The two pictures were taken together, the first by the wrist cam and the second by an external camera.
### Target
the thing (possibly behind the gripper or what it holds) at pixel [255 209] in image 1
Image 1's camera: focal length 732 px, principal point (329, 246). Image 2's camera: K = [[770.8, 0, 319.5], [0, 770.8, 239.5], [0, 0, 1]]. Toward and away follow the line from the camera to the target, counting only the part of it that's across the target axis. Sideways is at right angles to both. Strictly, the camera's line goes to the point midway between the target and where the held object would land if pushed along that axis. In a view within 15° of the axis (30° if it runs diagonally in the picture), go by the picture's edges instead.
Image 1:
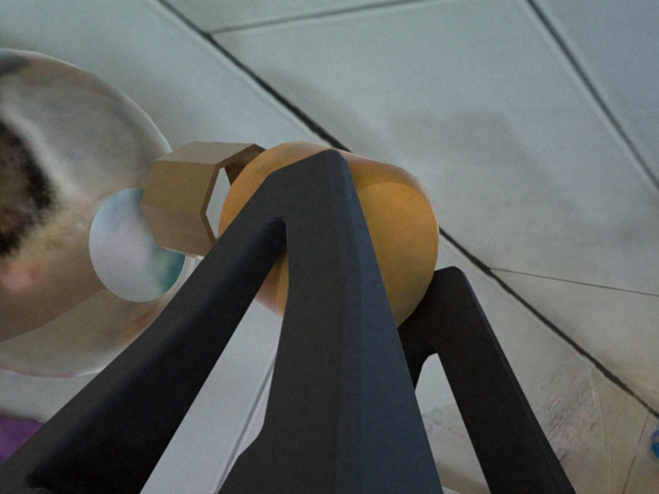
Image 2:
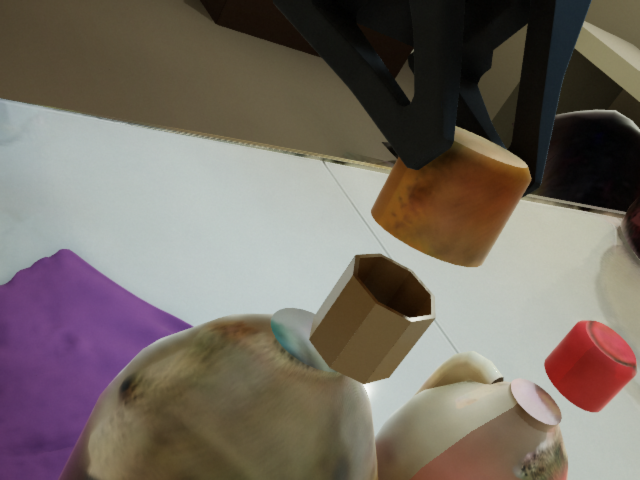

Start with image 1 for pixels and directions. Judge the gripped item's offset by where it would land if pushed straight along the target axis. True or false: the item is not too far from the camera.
True
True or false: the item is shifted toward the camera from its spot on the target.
True
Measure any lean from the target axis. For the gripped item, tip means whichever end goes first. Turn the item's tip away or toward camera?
toward
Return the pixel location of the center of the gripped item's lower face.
(292, 224)
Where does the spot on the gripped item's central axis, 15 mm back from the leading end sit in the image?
(335, 246)
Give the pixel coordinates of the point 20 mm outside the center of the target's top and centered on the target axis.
(315, 217)
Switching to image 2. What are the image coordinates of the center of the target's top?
(395, 285)
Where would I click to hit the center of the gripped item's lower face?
(427, 235)
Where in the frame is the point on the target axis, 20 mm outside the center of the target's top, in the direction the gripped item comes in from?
(433, 233)
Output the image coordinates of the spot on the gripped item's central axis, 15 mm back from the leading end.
(450, 187)
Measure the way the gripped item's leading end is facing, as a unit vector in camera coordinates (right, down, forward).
[-0.38, 0.86, 0.33]
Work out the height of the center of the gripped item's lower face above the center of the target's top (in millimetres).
16.9
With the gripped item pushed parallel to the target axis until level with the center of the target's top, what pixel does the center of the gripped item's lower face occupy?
(395, 279)
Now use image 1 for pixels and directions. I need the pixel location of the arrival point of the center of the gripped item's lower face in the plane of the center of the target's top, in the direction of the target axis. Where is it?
(242, 216)
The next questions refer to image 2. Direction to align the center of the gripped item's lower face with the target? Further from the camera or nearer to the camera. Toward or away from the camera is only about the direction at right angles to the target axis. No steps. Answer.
Nearer
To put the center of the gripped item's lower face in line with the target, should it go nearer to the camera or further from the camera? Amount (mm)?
3.5 mm nearer
